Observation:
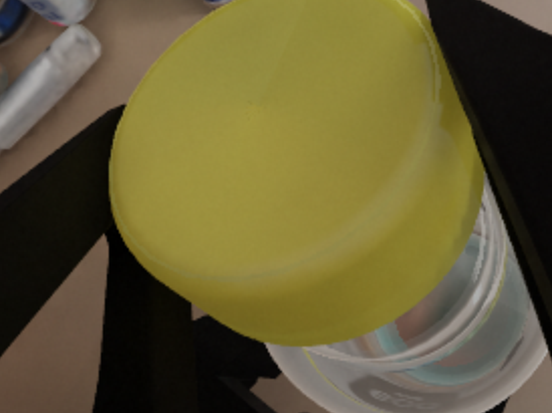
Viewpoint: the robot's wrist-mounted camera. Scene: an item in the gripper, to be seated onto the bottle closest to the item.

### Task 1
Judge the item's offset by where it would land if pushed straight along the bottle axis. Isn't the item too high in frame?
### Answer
Yes
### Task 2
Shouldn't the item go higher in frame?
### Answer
No
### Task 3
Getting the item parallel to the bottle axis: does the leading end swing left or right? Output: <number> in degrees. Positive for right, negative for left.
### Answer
-8
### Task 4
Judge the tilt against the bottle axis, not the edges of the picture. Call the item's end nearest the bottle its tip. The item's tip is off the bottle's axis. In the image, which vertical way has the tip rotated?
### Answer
Down
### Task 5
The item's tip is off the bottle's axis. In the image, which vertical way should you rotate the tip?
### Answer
Up
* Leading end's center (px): x=321, y=189
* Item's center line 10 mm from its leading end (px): x=289, y=148
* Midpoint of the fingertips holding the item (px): x=289, y=88
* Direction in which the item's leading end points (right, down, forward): [0.39, 0.63, 0.67]
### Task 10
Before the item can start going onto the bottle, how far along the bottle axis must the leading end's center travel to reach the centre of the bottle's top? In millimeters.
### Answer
Unclear when looking along the axis: about 9 to 20 mm. A look from the side would settle it.
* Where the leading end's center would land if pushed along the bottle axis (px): x=343, y=208
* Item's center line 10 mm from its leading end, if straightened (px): x=299, y=170
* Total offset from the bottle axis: 4.2 mm
